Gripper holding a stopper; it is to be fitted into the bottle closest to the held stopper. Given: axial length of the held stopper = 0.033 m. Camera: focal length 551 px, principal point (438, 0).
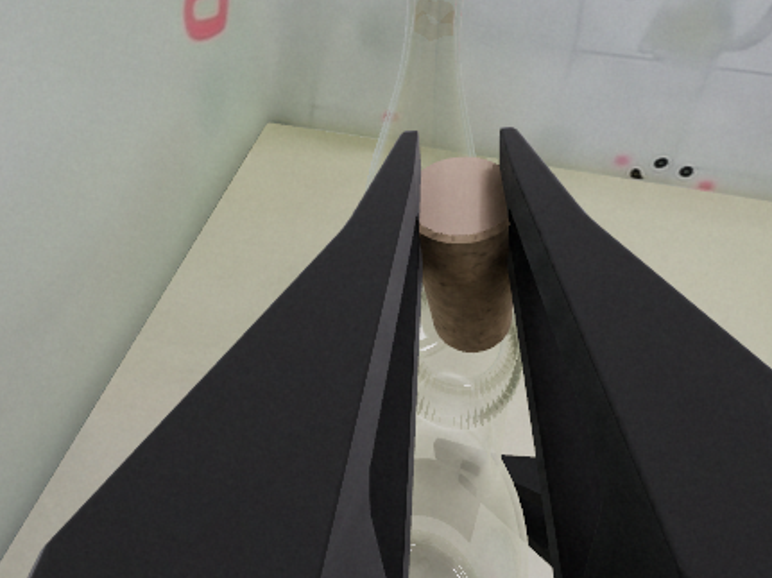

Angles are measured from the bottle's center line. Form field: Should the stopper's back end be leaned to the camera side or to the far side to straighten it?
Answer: The back end should be leaned 7° to the camera side.
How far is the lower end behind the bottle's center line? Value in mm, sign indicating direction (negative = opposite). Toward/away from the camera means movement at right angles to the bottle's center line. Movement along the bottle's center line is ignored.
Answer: -5
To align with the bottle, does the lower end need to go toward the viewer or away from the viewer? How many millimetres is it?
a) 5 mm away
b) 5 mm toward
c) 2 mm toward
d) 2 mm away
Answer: a
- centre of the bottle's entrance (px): (459, 324)
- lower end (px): (472, 317)
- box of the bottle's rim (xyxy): [412, 279, 507, 376]
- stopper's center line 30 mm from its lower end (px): (462, 206)
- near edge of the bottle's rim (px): (451, 375)
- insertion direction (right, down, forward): [-0.06, 0.85, 0.52]
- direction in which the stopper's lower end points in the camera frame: [0.09, 0.92, 0.38]
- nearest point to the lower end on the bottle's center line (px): (464, 293)
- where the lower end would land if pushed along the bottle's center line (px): (467, 348)
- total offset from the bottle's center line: 5 mm
